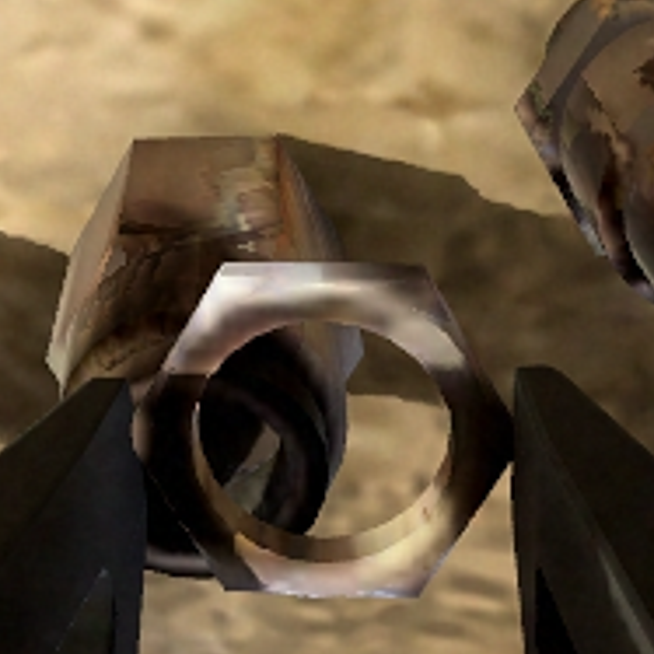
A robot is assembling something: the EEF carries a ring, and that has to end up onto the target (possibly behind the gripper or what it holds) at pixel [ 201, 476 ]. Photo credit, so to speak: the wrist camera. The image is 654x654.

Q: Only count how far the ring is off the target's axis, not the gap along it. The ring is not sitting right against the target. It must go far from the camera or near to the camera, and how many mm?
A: Far from the camera, by 9.0 mm.
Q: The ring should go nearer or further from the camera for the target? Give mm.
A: Further, 9.0 mm.
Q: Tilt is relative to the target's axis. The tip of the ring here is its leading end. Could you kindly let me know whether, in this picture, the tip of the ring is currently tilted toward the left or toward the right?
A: The tip is tilted toward the right.
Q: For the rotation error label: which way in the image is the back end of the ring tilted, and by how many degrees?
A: Left, 4.3°
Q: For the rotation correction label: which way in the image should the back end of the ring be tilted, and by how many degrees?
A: Right, 4.3°
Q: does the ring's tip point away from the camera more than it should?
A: yes
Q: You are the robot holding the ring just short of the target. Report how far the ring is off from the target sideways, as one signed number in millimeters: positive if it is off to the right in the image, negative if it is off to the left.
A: +9.7 mm
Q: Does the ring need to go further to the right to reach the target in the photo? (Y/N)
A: N
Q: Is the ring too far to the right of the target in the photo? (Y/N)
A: Y
